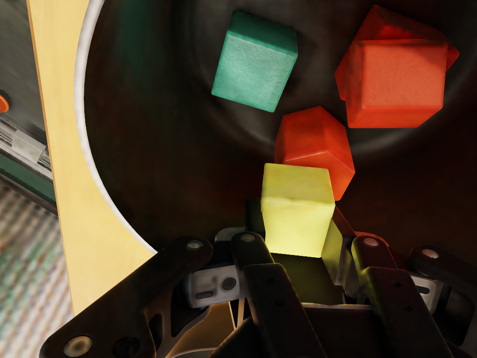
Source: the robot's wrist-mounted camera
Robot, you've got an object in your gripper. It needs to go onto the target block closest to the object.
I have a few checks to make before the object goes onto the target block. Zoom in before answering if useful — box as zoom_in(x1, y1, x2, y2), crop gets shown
zoom_in(210, 90, 400, 280)
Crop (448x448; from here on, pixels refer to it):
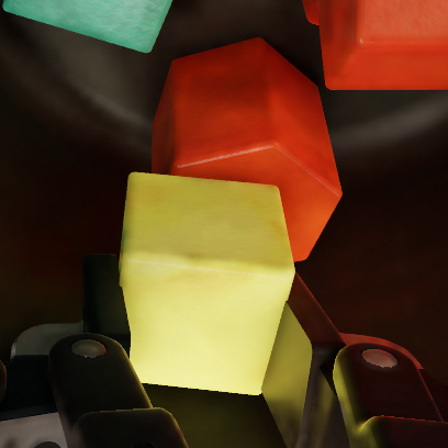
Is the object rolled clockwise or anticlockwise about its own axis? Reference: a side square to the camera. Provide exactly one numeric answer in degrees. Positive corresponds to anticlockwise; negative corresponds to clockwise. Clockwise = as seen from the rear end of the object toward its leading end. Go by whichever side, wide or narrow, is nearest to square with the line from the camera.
-10
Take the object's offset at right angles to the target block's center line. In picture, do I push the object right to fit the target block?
Yes
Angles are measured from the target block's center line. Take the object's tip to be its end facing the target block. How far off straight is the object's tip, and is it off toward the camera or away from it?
9°, away from the camera
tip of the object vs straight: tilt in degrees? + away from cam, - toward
+9°
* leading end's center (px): (192, 239)
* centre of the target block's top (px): (243, 215)
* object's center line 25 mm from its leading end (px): (195, 319)
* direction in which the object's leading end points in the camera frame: [0.10, -0.58, 0.81]
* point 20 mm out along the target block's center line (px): (250, 285)
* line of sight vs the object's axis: 37°
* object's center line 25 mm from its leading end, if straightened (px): (195, 333)
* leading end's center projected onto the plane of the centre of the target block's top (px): (191, 217)
